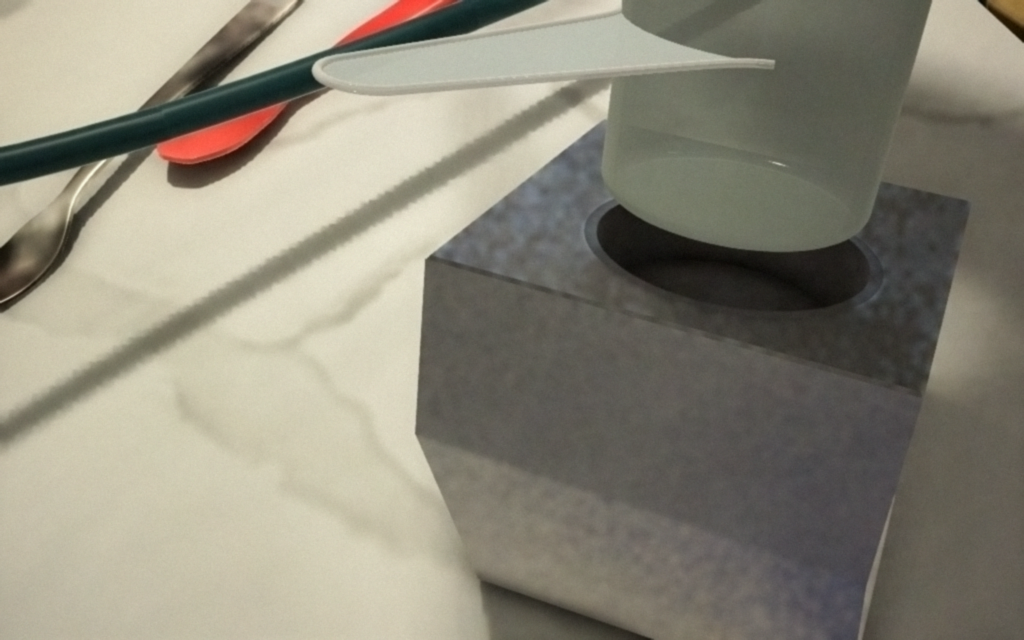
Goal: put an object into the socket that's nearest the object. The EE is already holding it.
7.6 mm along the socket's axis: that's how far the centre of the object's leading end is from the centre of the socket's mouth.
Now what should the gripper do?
Move the object 2 mm right and 2 mm towards the camera. Then push it straight in.
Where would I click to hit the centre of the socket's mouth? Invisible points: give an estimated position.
[731, 246]
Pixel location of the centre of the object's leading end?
[731, 200]
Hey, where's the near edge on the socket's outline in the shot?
[720, 305]
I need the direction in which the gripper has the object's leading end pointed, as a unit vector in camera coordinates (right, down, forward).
[-0.10, 0.87, 0.47]
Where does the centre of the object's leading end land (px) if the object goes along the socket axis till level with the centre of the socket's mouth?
[723, 240]
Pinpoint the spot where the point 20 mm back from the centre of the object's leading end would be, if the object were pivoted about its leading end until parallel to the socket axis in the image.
[753, 85]
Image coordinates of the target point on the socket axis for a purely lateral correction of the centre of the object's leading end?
[739, 205]
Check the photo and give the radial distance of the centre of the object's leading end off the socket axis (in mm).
2
